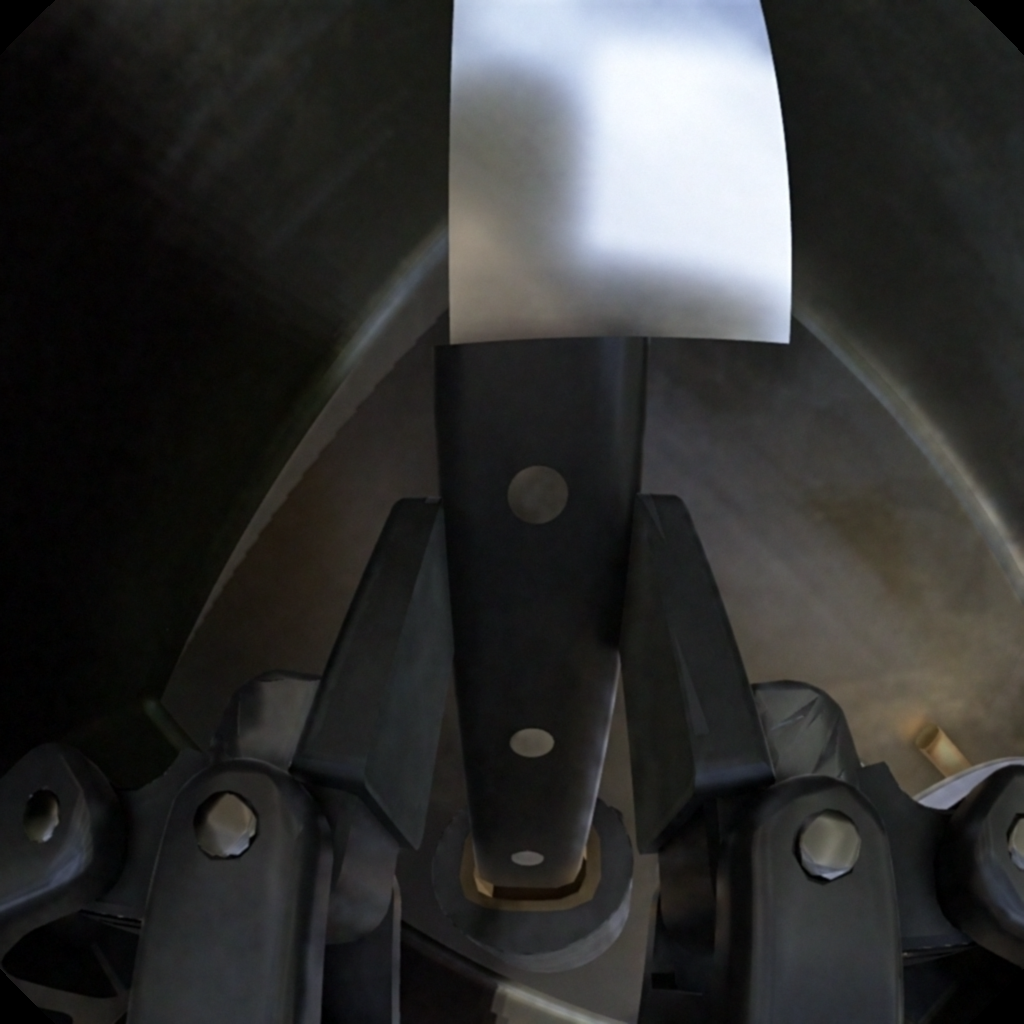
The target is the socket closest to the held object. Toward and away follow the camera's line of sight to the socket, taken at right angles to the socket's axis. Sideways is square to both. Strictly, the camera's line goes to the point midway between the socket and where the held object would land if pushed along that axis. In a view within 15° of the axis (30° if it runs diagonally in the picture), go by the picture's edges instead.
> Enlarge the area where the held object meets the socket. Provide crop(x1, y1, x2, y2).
crop(270, 600, 660, 990)
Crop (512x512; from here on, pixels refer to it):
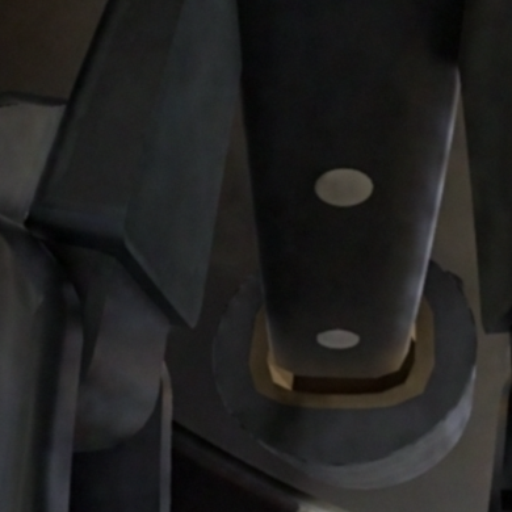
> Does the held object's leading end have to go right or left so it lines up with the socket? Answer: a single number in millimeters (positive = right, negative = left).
0
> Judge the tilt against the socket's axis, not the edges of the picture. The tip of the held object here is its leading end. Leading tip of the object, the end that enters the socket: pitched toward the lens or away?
Toward the lens
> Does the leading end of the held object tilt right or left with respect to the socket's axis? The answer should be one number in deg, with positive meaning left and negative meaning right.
11
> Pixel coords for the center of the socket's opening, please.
[341, 342]
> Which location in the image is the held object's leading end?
[339, 334]
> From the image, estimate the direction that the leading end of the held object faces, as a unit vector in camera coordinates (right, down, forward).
[0.02, 0.93, 0.35]
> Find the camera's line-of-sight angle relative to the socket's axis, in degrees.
22 degrees
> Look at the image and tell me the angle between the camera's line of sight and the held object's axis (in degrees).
28 degrees
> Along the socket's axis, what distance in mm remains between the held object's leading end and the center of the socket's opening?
4 mm
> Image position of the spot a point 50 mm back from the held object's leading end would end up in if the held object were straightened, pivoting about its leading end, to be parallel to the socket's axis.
[284, 207]
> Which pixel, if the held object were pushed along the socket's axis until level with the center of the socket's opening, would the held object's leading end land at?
[342, 341]
